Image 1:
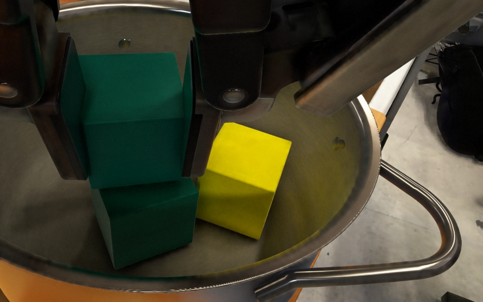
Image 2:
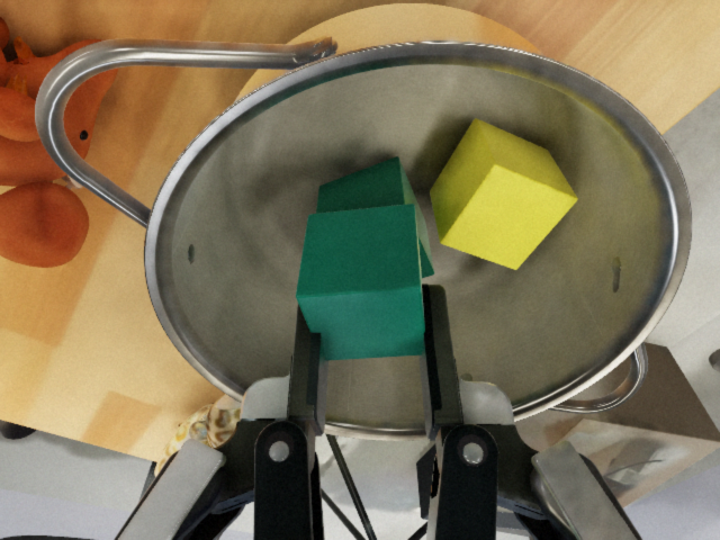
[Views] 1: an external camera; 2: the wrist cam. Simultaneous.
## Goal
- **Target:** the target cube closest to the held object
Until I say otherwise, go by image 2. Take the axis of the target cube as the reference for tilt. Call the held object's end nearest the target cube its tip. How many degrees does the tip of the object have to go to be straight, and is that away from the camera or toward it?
6°, away from the camera
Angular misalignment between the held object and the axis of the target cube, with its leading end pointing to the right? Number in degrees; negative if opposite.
2
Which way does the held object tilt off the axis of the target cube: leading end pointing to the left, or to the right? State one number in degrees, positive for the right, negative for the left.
2
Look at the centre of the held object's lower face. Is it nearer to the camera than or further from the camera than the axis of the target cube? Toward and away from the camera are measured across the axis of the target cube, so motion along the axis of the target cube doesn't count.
nearer
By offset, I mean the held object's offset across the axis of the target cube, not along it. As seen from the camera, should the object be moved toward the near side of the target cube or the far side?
far
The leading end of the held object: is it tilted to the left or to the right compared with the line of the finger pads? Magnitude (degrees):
1 degree left
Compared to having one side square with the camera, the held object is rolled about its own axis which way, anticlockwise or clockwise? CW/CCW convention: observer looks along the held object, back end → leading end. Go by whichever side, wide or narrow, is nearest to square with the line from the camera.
anticlockwise
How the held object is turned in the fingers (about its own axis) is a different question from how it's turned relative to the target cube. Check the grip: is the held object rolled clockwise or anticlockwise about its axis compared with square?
anticlockwise
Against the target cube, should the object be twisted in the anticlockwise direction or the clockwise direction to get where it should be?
anticlockwise
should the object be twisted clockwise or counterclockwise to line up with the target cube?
counterclockwise
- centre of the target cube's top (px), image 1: (141, 172)
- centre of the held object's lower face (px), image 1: (136, 150)
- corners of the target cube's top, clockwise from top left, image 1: (85, 153), (167, 135), (200, 192), (109, 219)
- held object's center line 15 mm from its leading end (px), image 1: (133, 119)
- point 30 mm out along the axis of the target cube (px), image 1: (141, 99)
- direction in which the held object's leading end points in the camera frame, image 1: [-0.14, 0.65, 0.75]
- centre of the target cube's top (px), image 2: (375, 257)
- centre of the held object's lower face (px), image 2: (368, 245)
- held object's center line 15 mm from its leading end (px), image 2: (367, 284)
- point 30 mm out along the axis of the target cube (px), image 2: (378, 331)
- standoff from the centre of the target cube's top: 3.3 mm
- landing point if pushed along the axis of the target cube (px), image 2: (368, 238)
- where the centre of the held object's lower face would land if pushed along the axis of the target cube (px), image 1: (136, 157)
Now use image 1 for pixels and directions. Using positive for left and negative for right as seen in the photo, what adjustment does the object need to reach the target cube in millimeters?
-1.8 mm
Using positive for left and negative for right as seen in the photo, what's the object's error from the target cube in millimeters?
+1.8 mm
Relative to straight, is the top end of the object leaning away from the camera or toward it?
It leans 6 degrees toward the camera.
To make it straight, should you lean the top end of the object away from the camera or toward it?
away
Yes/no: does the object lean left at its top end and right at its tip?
yes
